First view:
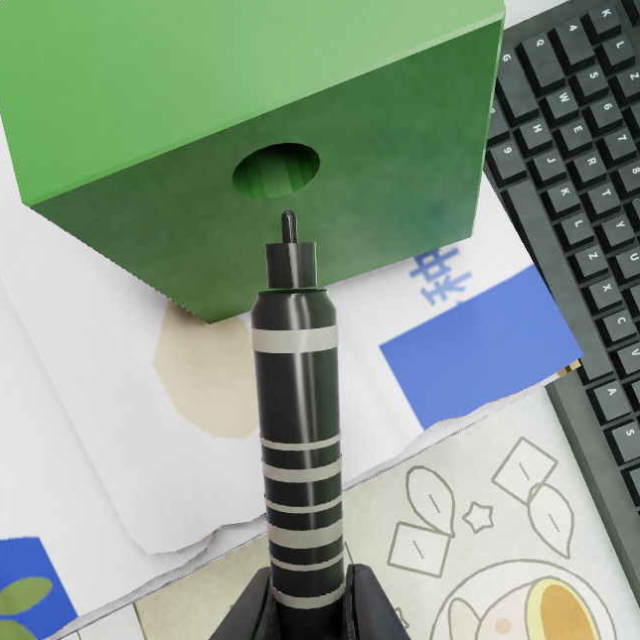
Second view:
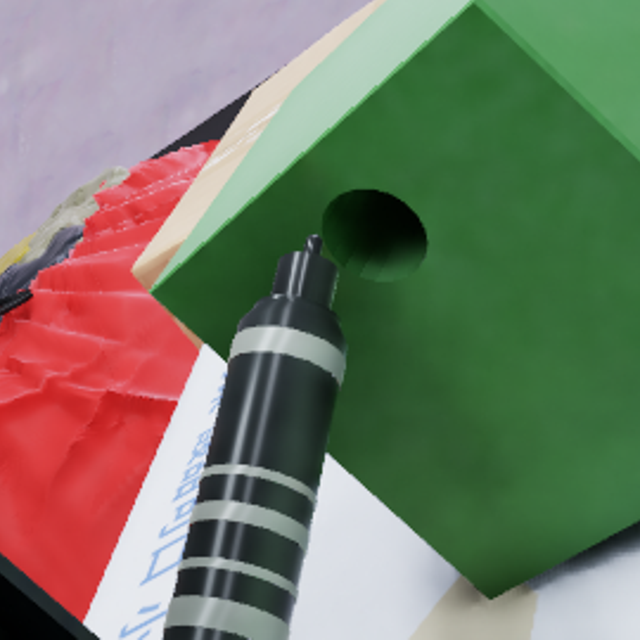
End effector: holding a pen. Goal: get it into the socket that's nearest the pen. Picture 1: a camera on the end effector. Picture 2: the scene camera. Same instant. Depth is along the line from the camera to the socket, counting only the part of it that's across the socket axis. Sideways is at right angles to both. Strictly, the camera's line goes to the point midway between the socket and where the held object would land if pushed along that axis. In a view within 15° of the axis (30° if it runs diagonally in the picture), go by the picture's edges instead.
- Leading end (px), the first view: (288, 209)
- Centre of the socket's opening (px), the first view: (276, 172)
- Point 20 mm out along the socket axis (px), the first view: (310, 302)
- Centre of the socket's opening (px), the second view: (373, 235)
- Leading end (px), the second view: (315, 235)
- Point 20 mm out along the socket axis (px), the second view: (321, 332)
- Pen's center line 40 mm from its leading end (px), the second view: (241, 569)
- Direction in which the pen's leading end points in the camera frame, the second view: [0.22, -0.85, 0.47]
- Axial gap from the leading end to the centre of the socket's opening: 9.3 mm
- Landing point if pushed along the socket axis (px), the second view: (340, 193)
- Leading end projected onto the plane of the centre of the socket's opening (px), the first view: (271, 145)
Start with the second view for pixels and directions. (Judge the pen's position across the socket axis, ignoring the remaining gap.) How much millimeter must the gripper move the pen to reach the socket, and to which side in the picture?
6.0 mm to the right
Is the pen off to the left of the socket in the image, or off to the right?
It's off to the left.
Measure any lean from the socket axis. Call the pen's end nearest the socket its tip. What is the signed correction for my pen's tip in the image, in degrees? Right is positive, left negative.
15°
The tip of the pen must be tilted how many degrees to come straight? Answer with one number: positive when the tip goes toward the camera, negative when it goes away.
-22°
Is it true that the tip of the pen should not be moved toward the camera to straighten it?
Yes
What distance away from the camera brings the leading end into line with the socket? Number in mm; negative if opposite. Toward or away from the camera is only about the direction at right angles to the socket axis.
3.0
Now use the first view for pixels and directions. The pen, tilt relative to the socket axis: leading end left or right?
Right
